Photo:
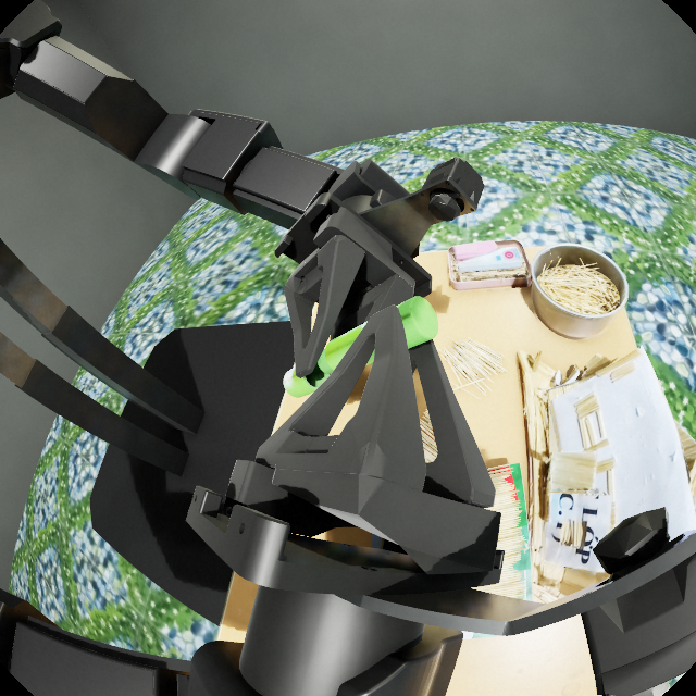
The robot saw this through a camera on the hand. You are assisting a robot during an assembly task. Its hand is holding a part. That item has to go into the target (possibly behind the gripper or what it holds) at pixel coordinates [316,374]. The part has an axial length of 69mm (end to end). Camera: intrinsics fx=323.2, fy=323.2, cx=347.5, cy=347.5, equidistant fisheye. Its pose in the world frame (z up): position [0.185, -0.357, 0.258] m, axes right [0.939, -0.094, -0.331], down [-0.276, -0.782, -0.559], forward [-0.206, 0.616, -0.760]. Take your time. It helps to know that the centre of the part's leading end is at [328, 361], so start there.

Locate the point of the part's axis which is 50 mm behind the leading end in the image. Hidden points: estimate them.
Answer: [393, 331]
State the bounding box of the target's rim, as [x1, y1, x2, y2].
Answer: [304, 360, 327, 387]
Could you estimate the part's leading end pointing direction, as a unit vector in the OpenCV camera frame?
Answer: [-0.63, 0.30, 0.72]
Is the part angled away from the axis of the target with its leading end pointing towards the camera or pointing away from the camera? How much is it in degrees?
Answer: Towards, 1 deg
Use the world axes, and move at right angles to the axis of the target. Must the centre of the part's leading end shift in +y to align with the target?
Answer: No
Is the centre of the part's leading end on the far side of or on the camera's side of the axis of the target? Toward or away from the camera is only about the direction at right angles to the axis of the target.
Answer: Far side
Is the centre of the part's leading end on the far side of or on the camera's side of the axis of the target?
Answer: Far side
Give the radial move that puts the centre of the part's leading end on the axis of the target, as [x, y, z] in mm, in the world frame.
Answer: [-0.7, -4.0, -0.9]
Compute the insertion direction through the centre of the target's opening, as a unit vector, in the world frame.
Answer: [-0.81, 0.27, -0.53]
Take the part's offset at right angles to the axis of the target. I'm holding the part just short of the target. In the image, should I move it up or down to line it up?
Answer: down
